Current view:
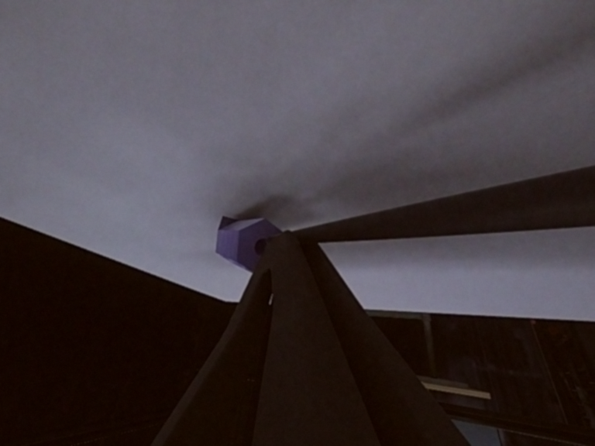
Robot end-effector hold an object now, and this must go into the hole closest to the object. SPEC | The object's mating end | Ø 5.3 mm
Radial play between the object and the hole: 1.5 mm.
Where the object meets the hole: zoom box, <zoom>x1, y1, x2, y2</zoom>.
<zoom>190, 180, 290, 280</zoom>
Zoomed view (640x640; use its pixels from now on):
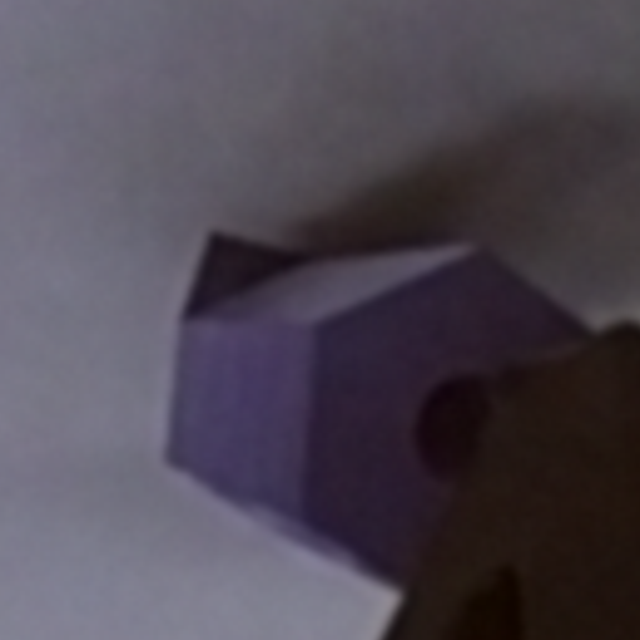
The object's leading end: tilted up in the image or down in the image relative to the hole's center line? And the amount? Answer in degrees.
Hard to tell from this view: probably between 24° up and 17° down. I'd look again from closer, or from another side.
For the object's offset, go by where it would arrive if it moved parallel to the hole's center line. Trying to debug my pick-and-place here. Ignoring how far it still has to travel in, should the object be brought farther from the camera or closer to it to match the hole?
Closer
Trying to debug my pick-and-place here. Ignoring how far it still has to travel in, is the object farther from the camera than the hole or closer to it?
Farther
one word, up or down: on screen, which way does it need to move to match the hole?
down
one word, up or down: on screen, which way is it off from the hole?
up
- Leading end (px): (509, 389)
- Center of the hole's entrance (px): (469, 430)
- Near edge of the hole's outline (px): (414, 423)
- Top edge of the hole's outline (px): (478, 373)
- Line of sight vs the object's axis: 23°
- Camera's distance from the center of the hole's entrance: 10.6 cm
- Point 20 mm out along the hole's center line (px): (595, 452)
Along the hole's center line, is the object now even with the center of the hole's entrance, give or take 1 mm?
Yes
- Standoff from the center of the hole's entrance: 0.4 mm
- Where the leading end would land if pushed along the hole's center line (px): (507, 389)
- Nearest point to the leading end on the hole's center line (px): (471, 430)
